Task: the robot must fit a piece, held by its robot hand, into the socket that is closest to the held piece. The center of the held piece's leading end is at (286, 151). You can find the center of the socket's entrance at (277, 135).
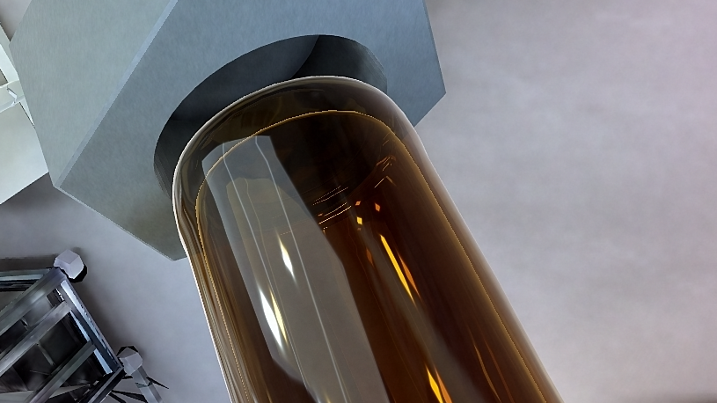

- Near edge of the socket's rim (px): (234, 59)
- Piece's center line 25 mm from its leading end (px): (326, 245)
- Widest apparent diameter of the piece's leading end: 222 px
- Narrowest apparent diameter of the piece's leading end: 127 px
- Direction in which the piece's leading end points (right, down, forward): [-0.36, -0.79, 0.50]
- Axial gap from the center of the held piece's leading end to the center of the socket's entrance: 5.0 mm
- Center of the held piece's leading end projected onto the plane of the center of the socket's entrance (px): (277, 135)
